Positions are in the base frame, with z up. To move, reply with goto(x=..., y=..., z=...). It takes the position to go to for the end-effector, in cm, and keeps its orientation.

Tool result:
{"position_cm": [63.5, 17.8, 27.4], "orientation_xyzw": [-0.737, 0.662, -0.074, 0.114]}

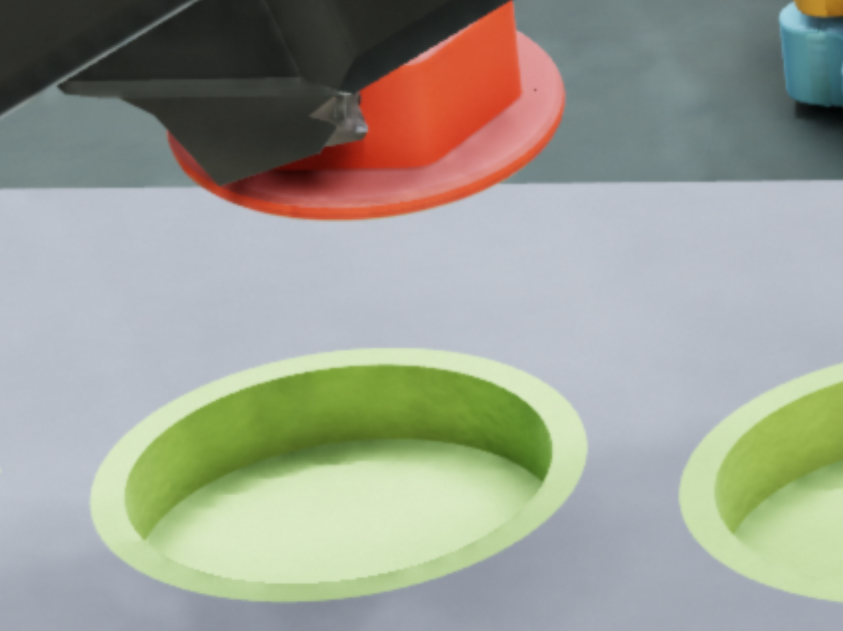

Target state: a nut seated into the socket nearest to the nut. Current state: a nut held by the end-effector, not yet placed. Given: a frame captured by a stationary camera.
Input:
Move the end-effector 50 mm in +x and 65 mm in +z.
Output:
goto(x=68.5, y=17.8, z=33.9)
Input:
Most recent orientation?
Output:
[-0.737, 0.662, -0.074, 0.114]
